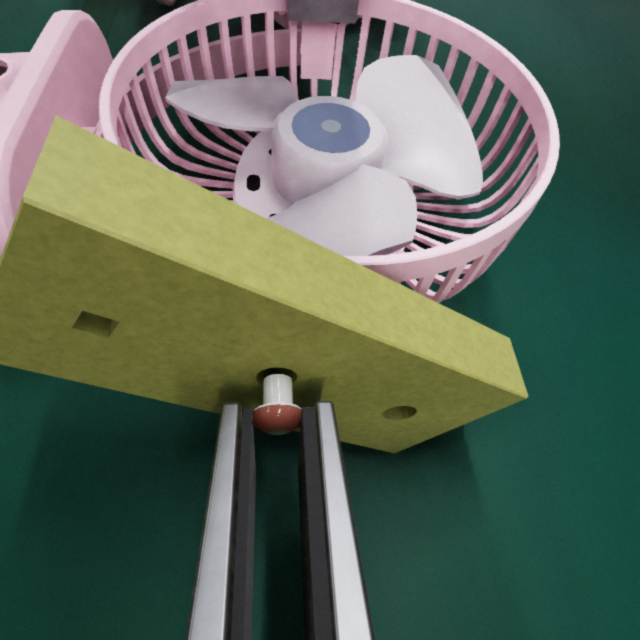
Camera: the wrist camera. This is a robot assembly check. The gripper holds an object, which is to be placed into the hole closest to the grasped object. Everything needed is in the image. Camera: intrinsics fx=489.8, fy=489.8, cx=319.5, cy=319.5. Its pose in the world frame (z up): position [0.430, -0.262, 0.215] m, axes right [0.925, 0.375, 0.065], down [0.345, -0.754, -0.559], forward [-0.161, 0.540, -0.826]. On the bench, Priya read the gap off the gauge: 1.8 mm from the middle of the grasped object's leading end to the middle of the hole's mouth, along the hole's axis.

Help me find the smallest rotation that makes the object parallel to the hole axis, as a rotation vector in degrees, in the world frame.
[0, 0, 0]
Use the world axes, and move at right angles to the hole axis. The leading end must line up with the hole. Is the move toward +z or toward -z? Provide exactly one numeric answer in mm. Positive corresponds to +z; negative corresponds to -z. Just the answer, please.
-1.8
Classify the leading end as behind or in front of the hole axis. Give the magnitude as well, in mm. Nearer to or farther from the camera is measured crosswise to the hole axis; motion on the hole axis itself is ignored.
In front, 1.8 mm
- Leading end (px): (277, 380)
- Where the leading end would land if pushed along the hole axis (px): (277, 373)
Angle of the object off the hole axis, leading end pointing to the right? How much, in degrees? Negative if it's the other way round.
0
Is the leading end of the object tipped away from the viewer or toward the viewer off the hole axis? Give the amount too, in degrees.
0 deg
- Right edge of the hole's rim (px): (297, 376)
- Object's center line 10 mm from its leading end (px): (278, 419)
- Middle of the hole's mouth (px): (276, 377)
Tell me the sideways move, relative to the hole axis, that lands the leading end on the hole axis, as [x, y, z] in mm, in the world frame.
[-0.2, -0.1, -1.8]
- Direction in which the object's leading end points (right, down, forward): [-0.06, -0.83, 0.56]
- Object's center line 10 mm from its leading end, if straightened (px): (278, 420)
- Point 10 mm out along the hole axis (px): (277, 415)
